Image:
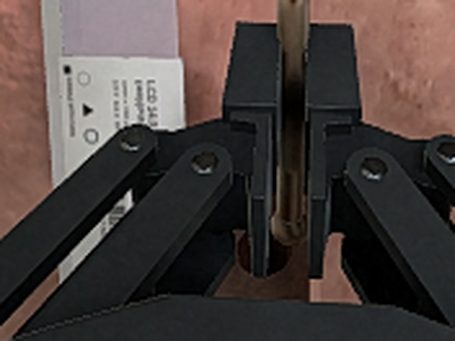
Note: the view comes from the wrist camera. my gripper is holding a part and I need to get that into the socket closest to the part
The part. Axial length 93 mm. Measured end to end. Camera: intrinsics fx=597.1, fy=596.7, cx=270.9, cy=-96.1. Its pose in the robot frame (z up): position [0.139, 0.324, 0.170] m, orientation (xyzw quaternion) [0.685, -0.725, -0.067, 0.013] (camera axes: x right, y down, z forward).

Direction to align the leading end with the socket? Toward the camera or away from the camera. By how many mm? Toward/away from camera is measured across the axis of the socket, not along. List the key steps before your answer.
Leading end at [291, 229], socket at [263, 249]
Gap along the axis ≈ 5.7 mm
Pushed straight in, it lands at [293, 249]
Its miss has a component of 4.2 px toward the camera
Scale that way ≈ 4.53 px/mm
Offset = 4.2 / 4.53 = 0.9 mm
Answer: 0.9 mm away
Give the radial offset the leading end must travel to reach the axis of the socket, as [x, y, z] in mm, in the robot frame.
[0.0, 5.9, -0.1]
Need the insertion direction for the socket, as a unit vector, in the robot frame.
[-0.96, 0.00, -0.27]
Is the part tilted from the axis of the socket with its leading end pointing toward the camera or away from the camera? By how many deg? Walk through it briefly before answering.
If it were straight, the part would be seen about 39° from end-on
It's seen about 36° from end-on
Its back end leans 39 - 36 = 3° toward the camera, so its leading end points away from the camera
Answer: 3 deg away
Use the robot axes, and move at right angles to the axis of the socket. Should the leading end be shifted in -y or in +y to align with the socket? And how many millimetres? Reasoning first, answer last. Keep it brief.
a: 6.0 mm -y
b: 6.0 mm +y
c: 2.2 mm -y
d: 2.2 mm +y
Move right ≈ -5.9 mm, along [0.04, -0.99, -0.13]
Move away from the camera ≈ 0.9 mm, along [0.27, 0.14, -0.95]
y: -5.9 × -0.99 + 0.9 × 0.14 = 6.0 mm
Answer: b
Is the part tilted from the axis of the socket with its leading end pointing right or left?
Left
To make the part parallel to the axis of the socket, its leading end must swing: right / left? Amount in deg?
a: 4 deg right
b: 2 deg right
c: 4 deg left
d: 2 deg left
a
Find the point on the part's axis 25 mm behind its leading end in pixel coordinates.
[292, 135]
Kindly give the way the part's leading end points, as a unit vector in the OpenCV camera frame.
[0.01, 0.90, 0.43]
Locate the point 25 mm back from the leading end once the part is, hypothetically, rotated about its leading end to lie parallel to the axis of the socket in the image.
[282, 130]
